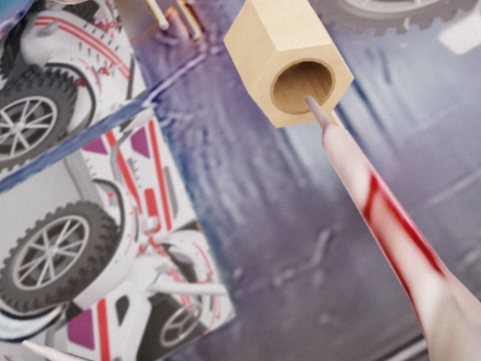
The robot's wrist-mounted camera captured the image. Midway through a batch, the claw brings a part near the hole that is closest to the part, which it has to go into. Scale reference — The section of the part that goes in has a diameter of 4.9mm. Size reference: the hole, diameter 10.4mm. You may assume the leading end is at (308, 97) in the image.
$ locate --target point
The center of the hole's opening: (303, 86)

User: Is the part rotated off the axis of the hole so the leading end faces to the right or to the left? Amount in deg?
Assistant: left, 4 deg

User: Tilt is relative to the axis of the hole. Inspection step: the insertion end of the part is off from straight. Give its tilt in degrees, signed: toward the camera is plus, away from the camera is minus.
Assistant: 3°
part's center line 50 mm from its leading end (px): (447, 313)
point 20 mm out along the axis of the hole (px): (343, 162)
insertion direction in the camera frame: [-0.38, -0.71, 0.60]
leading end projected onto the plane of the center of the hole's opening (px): (302, 87)
